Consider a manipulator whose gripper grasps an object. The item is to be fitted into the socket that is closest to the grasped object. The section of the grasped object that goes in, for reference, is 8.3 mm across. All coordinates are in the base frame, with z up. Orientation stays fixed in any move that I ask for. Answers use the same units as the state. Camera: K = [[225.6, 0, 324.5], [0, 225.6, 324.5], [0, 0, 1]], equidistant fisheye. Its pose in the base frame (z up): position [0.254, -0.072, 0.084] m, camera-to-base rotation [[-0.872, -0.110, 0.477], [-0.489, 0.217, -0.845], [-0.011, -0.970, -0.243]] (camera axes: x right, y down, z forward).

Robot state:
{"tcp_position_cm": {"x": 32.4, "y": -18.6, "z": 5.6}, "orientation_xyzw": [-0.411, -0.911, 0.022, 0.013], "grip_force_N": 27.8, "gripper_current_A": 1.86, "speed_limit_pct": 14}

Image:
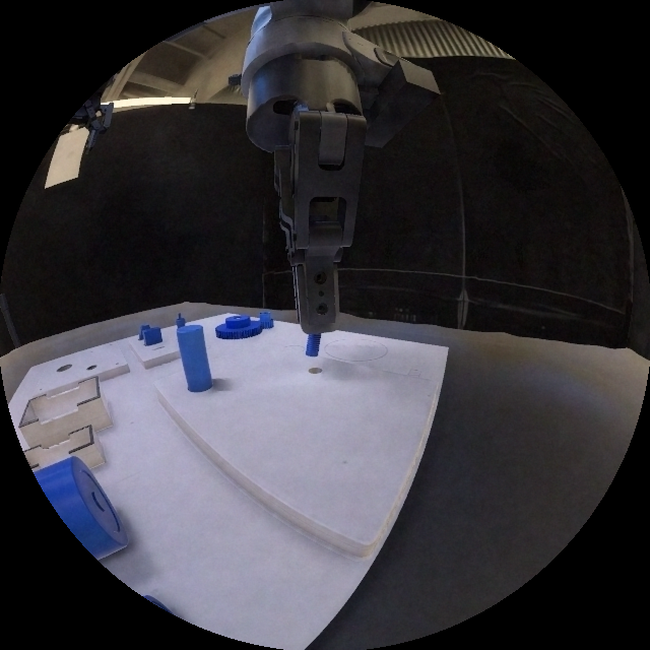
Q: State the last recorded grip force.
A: 27.8 N

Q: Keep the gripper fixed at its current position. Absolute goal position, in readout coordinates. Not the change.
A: {"x": 32.4, "y": -18.6, "z": 5.6}
